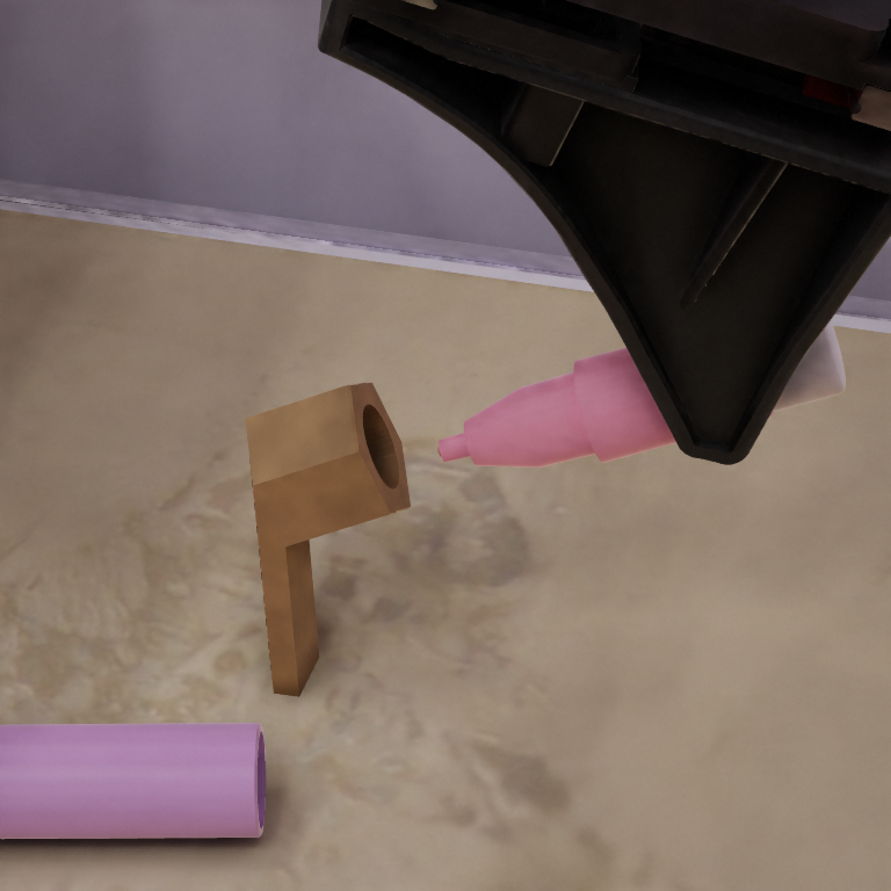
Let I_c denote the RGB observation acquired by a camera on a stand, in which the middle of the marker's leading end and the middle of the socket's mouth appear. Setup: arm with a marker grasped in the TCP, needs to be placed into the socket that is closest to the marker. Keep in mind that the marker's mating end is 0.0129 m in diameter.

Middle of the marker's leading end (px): [437, 452]
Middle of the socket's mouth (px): [381, 446]
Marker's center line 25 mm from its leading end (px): [560, 419]
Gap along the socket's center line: 10.8 mm
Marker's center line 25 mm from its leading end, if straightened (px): [558, 414]
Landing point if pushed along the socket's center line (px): [386, 468]
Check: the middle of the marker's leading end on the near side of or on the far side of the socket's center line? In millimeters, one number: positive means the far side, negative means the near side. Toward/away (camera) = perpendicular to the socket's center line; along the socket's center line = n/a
-1.3
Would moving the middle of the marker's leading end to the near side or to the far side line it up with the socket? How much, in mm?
1.3 mm to the far side
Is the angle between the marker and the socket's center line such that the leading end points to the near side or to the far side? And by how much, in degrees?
1° to the near side
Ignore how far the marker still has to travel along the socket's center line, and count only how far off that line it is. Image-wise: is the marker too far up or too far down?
Too far down
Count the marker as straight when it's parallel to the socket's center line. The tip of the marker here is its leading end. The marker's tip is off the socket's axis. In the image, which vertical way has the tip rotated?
Up
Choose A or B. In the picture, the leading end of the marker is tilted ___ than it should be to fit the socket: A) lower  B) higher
B
